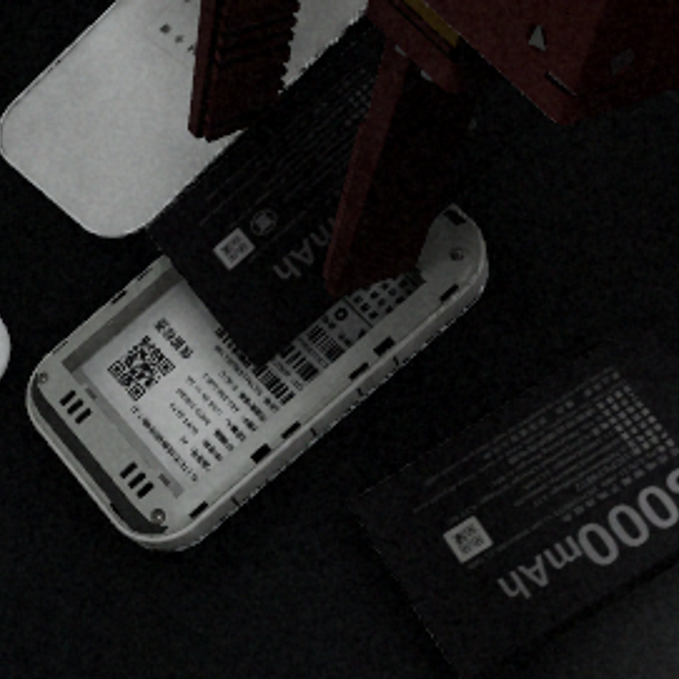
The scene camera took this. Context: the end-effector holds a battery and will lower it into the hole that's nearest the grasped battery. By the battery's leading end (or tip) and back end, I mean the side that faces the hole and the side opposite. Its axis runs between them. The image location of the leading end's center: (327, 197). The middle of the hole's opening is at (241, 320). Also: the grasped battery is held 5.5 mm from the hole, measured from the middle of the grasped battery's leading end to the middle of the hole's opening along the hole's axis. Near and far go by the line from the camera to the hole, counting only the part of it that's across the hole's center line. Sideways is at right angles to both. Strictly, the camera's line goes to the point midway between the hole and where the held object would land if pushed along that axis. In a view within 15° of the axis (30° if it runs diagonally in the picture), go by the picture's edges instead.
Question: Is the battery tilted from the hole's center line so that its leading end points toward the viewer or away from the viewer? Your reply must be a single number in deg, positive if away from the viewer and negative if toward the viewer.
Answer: 1
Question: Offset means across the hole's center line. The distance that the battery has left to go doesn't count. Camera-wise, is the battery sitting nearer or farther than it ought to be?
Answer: farther
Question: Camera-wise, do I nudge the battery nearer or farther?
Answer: nearer
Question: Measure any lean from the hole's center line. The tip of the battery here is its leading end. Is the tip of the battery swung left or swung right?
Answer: It's swung right.
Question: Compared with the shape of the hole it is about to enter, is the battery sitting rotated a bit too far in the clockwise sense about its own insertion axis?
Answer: Yes
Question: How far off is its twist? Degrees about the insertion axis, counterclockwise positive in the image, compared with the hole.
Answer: -5
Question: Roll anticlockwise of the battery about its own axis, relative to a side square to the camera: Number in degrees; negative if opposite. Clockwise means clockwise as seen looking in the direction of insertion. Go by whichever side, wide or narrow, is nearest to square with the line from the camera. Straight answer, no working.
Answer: 3
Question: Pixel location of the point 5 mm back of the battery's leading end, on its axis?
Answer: (319, 187)
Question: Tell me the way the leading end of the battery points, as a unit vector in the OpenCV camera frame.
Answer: [0.46, 0.36, 0.81]
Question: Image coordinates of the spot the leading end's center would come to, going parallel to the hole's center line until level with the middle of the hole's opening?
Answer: (333, 209)
